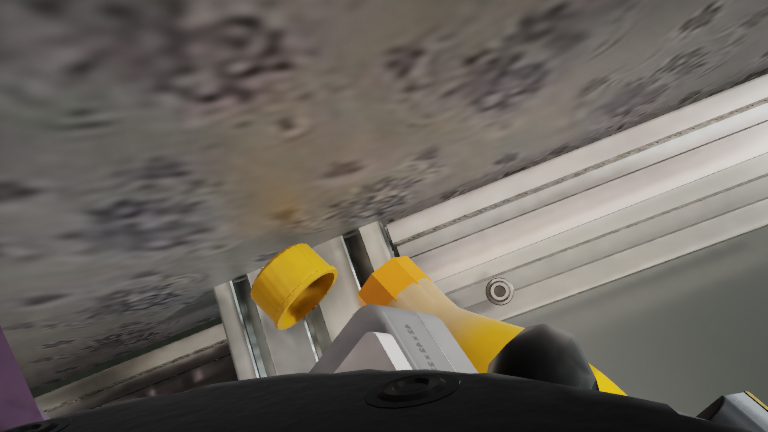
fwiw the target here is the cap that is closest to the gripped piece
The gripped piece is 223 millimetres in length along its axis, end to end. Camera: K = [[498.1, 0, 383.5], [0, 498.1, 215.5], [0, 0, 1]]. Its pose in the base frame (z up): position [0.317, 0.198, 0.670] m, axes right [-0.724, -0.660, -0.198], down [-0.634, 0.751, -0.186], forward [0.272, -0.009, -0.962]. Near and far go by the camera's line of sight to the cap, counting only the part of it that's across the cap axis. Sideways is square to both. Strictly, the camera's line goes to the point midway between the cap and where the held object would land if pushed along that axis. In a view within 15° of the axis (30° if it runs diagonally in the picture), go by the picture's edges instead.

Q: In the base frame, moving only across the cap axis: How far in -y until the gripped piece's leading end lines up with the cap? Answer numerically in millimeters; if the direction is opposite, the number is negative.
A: -25.5

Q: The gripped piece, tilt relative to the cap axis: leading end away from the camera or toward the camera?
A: Away

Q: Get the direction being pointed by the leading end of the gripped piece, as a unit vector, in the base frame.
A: [0.98, -0.06, -0.17]

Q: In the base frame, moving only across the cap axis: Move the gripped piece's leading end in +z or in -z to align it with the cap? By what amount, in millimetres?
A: +z, 3.4 mm

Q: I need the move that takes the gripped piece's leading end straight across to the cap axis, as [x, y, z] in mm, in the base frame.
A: [0.0, 25.5, 3.4]

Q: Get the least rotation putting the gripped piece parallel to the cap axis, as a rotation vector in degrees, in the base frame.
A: [0, -10, 4]

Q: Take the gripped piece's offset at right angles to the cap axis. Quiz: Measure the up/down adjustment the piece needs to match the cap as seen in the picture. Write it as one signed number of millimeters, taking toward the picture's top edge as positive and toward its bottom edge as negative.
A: -25.7 mm

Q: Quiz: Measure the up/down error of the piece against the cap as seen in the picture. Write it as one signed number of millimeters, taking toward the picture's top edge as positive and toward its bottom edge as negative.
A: +25.7 mm

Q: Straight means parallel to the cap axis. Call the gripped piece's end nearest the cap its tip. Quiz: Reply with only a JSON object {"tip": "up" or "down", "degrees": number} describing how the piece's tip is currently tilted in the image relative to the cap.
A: {"tip": "up", "degrees": 5}

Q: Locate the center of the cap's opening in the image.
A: [308, 299]

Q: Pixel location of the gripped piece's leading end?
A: [382, 280]

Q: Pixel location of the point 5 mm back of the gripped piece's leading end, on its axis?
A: [391, 289]

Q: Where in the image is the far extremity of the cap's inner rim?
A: [316, 304]

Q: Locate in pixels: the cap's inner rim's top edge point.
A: [333, 273]

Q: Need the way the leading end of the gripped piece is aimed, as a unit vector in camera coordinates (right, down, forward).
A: [-0.64, -0.64, 0.43]

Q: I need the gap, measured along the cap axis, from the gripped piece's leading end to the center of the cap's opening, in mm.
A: 16.8 mm

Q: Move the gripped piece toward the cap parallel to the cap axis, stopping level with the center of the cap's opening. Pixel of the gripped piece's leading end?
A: [353, 252]

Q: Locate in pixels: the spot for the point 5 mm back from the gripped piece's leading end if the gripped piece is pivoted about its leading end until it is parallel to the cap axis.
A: [392, 288]
